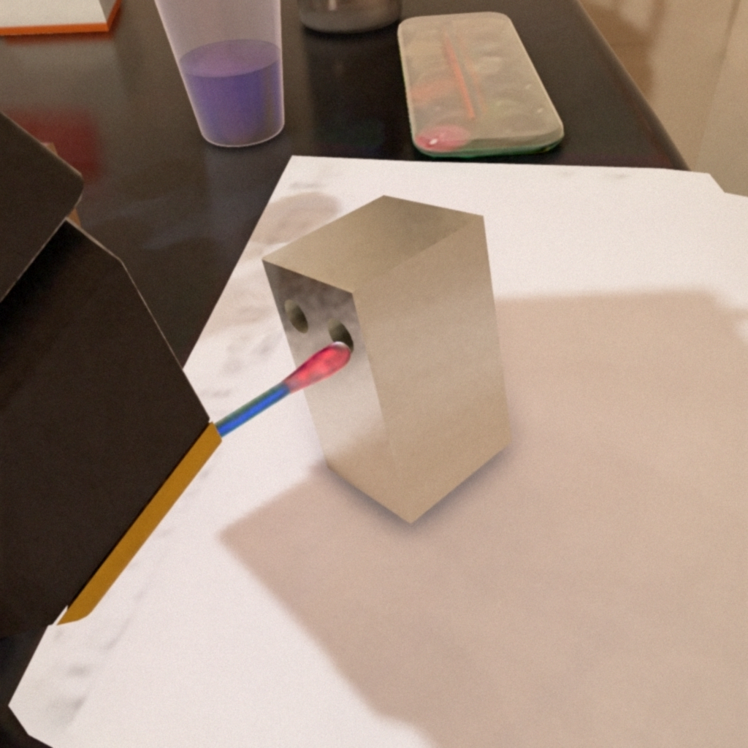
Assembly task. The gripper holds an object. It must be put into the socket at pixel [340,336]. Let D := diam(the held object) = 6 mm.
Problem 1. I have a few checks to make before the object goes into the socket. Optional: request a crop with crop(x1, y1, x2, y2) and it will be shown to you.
crop(180, 230, 390, 440)
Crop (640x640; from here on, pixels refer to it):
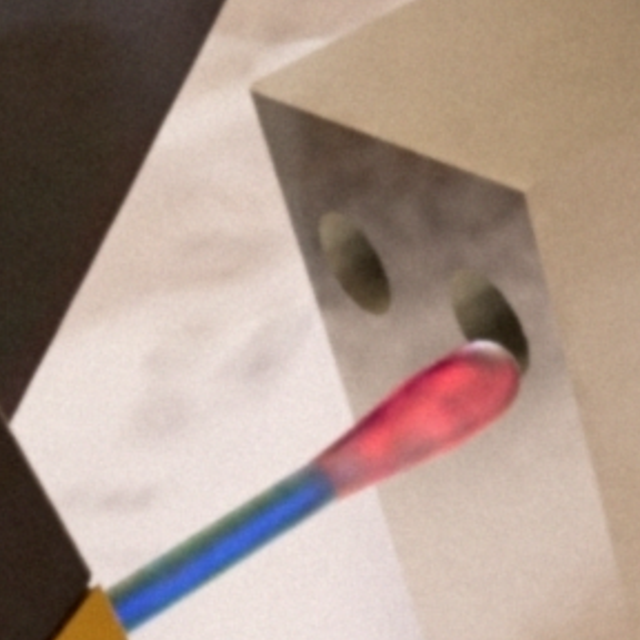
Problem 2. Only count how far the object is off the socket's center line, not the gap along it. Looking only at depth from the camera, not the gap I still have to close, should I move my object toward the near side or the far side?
Toward the far side.
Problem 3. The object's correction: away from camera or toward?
Away from the camera.
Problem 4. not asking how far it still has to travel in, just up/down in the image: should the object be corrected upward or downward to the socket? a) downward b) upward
b
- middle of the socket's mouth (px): (489, 324)
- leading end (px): (511, 362)
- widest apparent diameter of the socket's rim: 124 px
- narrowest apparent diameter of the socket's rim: 56 px
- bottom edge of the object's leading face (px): (529, 391)
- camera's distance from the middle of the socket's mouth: 17.2 cm
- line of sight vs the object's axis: 63°
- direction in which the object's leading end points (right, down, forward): [0.74, -0.49, 0.47]
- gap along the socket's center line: 4.3 mm
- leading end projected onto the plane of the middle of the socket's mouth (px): (555, 334)
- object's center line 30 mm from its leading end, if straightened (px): (176, 573)
